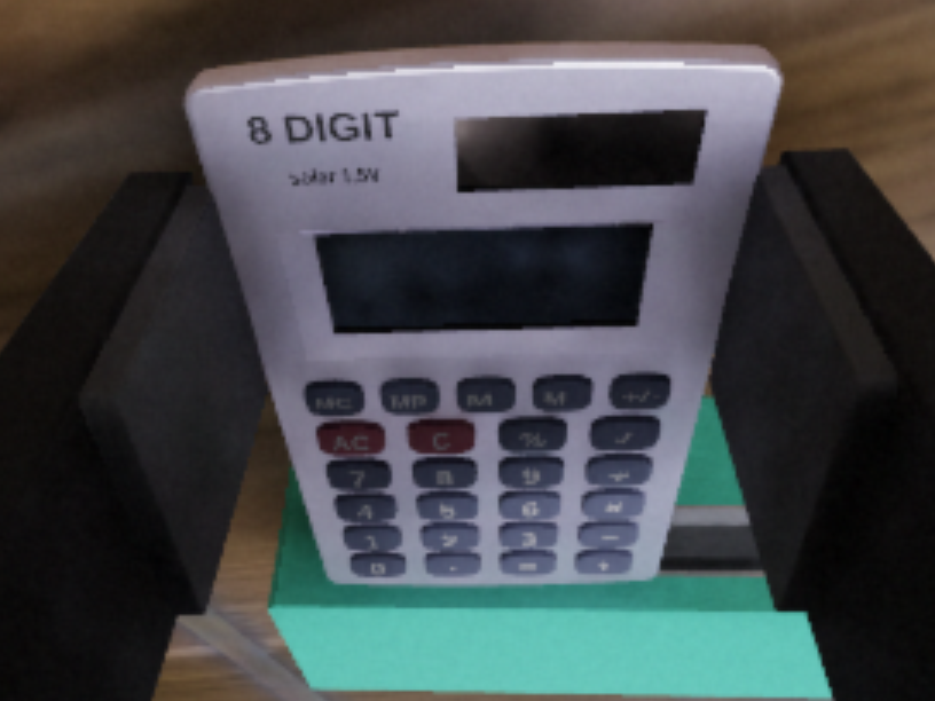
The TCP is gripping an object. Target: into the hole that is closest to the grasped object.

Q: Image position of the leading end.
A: (490, 571)

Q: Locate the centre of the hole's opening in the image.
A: (641, 539)

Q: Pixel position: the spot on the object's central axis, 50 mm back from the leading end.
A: (485, 353)

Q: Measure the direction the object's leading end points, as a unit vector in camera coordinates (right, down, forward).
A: [0.05, 0.59, 0.81]

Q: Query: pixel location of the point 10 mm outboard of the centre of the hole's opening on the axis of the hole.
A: (649, 509)

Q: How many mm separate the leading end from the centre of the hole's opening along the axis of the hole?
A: 2.0 mm

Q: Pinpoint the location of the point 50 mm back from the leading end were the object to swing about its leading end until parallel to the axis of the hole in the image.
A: (481, 380)

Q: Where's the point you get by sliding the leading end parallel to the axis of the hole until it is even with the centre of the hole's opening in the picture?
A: (490, 577)

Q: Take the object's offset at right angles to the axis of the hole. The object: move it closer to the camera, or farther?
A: Farther

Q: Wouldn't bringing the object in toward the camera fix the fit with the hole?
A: No

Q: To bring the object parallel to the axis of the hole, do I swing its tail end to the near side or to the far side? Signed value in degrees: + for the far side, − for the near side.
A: -5

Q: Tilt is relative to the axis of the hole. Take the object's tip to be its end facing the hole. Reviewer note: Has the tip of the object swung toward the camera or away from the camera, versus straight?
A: The tip has swung 5° toward the camera.

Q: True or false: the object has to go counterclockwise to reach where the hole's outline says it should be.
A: False.

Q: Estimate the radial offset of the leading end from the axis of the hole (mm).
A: 27.4 mm
